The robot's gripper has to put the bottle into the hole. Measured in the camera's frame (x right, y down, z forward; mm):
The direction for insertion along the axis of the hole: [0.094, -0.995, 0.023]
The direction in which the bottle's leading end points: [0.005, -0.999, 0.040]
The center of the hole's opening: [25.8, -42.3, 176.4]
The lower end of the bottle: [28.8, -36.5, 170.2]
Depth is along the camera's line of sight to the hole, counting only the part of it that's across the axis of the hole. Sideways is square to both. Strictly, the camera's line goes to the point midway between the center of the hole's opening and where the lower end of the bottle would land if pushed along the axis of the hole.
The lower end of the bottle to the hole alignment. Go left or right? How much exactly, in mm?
left, 4.4 mm

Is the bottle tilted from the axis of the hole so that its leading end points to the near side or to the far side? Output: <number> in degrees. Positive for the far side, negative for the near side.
0

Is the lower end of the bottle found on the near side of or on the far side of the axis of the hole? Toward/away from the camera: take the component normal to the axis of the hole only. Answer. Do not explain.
near side

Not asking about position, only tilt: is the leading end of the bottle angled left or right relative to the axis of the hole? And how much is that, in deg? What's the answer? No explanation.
left, 5 degrees
